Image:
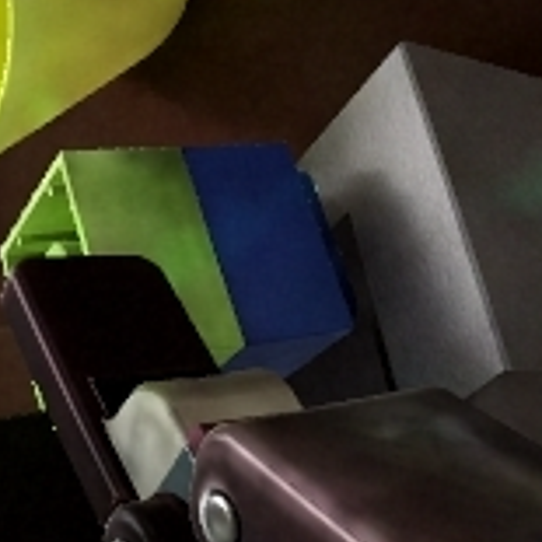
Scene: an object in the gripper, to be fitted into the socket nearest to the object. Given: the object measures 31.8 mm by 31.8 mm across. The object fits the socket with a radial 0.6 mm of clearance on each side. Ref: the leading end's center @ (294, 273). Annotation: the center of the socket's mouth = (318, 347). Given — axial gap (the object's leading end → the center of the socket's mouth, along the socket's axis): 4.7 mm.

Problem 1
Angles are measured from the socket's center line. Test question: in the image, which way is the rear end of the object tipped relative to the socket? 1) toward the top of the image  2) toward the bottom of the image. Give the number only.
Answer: 2
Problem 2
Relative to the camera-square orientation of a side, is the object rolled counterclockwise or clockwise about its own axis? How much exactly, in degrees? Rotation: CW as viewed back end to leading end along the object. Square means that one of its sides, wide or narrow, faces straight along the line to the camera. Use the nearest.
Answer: counterclockwise, 21.2 degrees
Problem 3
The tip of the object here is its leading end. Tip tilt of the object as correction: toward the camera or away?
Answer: As correction, the tip should be tilted 4.1° toward the camera.
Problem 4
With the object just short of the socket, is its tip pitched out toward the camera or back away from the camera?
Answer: Back away from the camera
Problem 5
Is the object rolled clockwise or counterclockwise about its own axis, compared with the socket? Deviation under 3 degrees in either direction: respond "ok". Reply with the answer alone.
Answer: clockwise
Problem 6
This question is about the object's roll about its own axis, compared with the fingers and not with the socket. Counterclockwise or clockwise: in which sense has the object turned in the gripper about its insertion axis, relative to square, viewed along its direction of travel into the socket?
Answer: Clockwise
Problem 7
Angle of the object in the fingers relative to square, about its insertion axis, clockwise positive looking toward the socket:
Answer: +19.4°
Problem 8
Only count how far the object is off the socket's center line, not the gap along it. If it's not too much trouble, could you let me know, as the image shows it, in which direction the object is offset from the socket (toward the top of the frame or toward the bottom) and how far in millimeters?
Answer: Toward the top of the frame, 11.9 mm
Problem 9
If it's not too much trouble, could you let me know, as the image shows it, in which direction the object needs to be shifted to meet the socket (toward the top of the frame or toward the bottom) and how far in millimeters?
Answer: Toward the bottom of the frame, 11.9 mm
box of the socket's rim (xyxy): [254, 210, 398, 476]
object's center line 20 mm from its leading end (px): (188, 285)
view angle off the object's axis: 55.0 degrees
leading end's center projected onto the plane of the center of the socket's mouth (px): (318, 275)
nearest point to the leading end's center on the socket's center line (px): (294, 346)
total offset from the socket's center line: 12.1 mm
